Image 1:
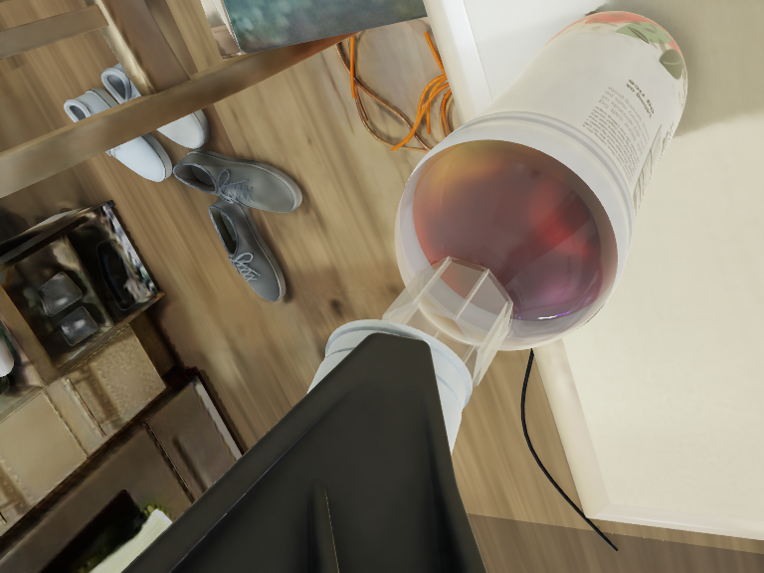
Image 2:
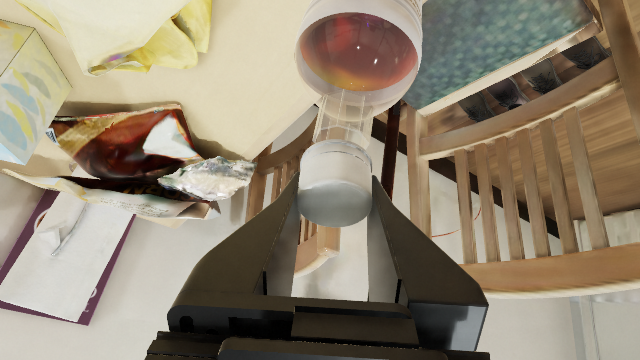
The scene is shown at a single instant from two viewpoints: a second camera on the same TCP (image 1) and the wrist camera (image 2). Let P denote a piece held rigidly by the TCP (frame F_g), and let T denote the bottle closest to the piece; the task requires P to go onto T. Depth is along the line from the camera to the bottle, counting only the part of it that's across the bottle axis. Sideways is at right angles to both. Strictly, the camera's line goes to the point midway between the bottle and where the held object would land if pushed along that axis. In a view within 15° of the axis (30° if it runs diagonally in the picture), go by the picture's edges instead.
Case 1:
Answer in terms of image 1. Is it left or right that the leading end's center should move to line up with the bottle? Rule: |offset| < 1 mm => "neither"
Right
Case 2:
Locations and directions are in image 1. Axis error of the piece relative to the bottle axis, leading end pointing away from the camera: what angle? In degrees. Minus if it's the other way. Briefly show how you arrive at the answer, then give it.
If it were straight, the piece would be seen about 48° from end-on
It's seen about 58° from end-on
Its rear end leans 58 - 48 = 10° away from the camera, so its leading end points towards the camera
Final answer: -10
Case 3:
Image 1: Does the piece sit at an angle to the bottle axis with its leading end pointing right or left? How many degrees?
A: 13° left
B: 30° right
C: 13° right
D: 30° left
A
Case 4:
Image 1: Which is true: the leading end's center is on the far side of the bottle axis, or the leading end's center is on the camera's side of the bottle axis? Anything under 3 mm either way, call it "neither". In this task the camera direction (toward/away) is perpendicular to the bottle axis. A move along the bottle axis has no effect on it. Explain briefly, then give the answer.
Image 1: leading end at (398, 368), bottle at (429, 350)
Image 2: leading end at (336, 165), bottle at (340, 142)
Let g be the gap along the axis, d the offset away from image 1's camera, and s the offset to the right in image 1
s ≈ -3.1 mm
In image 1 it looks 6.7 mm out along the axis: 0.71 g + 0.7 d + 0.01 s = 6.7
In image 2 it looks -0.1 mm across the axis (right is positive): 0.97 d - 0.23 s = -0.1
Solving: g = 10.3 mm, d = -0.8 mm
Final answer: neither
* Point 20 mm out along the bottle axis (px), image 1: (388, 408)
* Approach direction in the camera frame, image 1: [0.46, -0.51, 0.72]
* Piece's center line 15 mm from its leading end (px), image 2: (335, 191)
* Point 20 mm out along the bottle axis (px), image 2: (333, 181)
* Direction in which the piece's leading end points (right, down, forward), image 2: [0.05, -0.74, 0.67]
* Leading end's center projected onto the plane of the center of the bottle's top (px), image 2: (339, 146)
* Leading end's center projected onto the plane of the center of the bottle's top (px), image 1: (419, 340)
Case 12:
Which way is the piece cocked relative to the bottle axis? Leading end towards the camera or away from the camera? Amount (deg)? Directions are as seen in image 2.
15° away
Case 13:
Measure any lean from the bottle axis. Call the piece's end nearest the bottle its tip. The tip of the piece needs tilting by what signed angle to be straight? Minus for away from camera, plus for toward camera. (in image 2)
+15°
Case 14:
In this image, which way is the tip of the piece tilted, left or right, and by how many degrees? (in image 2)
Left, 6 degrees
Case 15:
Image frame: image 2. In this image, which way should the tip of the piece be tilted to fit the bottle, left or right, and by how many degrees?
Right, 6 degrees
